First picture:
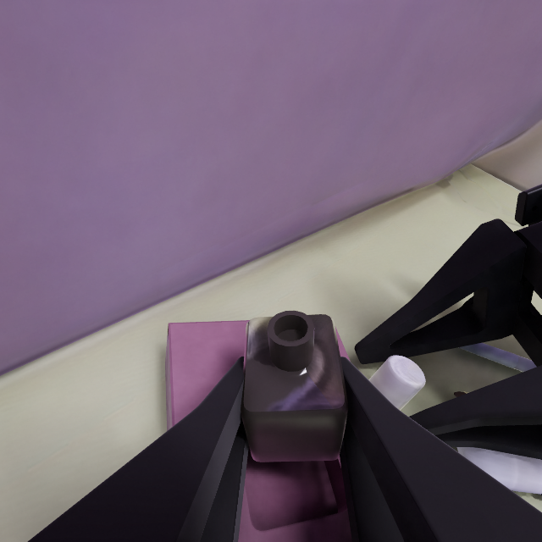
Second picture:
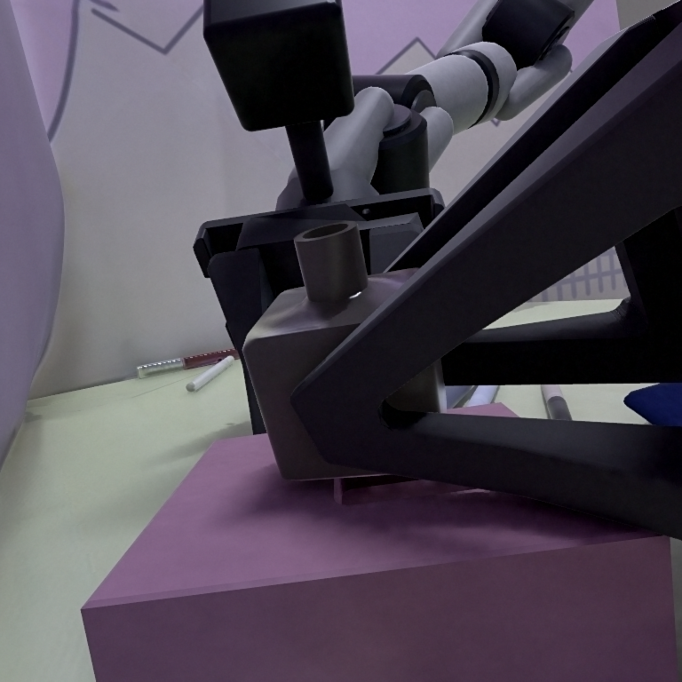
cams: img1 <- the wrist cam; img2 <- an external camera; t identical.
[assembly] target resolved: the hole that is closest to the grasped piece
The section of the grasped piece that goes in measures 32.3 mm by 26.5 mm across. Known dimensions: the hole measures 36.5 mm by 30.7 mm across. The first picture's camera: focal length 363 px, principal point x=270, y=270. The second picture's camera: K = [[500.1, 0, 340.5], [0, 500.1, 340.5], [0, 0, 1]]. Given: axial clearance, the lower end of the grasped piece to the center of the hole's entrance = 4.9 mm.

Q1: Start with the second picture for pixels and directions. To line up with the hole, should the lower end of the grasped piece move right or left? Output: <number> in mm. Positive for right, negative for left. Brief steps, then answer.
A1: Leading end at x=369, y=439, hole at x=425, y=460
Gap along the axis ≈ 4.9 mm
Pushed straight in, it lands at x=372, y=462
Its miss has a component of 52.2 px left
Scale that way ≈ 4.96 px/mm
Offset = 52.2 / 4.96 = 10.5 mm
=> 10.5
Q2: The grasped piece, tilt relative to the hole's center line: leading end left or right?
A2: right
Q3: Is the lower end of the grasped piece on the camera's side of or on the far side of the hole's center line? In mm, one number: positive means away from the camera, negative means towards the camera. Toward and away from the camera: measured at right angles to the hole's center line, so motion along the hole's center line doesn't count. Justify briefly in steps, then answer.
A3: The second picture: leading end at x=369, y=439, hole at x=425, y=460
The first picture: leading end at x=293, y=411, hole at x=289, y=452
Let g be the gap along the axis, d the offset away from the second picture's camera, and s the offset to the right in the second picture
s ≈ -10.5 mm
In the second picture it looks 5.2 mm out along the axis: 0.93 g + 0.36 d + 0.02 s = 5.2
In the first picture it looks -6.0 mm across the axis (right is positive): 0.69 d + 0.73 s = -6.0
Solving: g = 4.9 mm, d = 2.4 mm
=> 2.4
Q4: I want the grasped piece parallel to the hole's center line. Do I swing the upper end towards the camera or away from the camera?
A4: away
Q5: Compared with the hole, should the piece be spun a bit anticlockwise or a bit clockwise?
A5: anticlockwise
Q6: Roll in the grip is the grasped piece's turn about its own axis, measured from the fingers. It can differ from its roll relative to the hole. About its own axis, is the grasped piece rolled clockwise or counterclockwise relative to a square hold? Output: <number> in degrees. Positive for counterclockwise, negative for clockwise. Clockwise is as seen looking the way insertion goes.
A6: 1
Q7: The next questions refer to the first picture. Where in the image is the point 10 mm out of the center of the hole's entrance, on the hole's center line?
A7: x=298, y=438
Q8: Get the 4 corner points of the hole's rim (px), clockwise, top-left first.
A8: x=231, y=401, x=316, y=392, x=355, y=509, x=252, y=533
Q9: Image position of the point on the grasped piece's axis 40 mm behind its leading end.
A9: x=295, y=331
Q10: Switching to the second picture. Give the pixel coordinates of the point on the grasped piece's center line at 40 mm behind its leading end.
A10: x=322, y=249
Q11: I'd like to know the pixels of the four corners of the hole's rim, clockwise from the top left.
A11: x=335, y=447, x=493, y=426, x=547, y=479, x=332, y=507
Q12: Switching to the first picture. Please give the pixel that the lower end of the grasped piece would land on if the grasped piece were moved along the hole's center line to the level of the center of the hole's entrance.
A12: x=289, y=418
